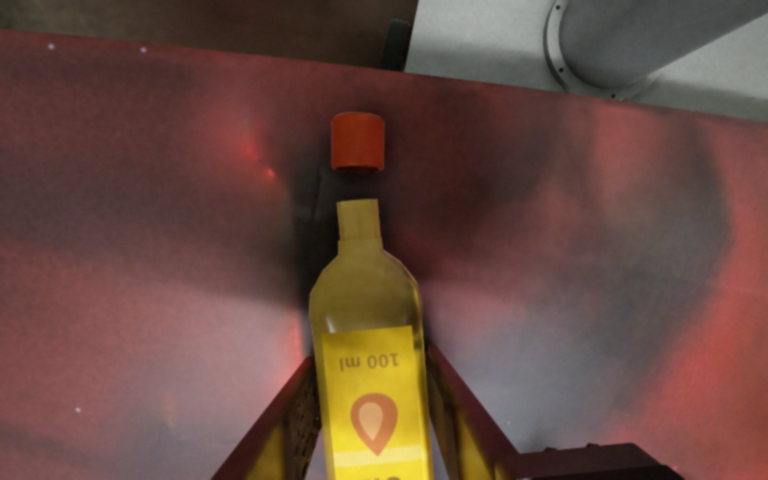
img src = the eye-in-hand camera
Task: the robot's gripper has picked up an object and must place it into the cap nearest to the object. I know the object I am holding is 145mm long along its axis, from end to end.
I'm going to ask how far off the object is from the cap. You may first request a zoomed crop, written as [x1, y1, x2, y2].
[220, 120, 450, 350]
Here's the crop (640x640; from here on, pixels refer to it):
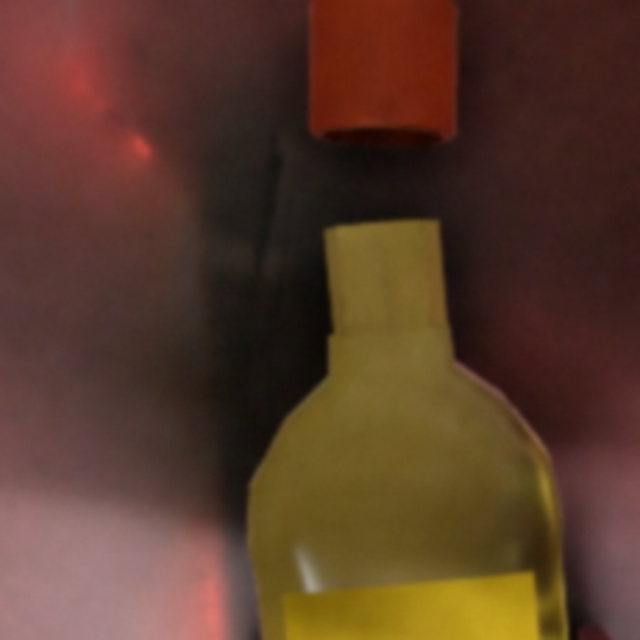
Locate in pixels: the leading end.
(381, 225)
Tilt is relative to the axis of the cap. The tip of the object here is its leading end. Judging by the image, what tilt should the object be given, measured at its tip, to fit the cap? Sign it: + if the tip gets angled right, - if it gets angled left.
5°
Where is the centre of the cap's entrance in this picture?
(383, 137)
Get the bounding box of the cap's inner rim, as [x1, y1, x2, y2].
[322, 127, 444, 145]
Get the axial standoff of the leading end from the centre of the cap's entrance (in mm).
12.3
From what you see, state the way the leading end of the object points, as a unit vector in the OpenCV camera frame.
[-0.08, -0.99, -0.07]
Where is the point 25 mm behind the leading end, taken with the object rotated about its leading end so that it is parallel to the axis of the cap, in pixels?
(380, 403)
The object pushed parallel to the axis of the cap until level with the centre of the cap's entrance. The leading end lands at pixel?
(381, 135)
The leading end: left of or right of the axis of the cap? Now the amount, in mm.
0.3 mm left
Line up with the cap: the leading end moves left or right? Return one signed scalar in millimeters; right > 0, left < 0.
+0.3
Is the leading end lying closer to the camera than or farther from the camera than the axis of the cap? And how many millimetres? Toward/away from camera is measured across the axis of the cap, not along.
Hard to tell from this view: probably between 9.0 mm closer and 3.0 mm farther. A closer look or another angle would help.
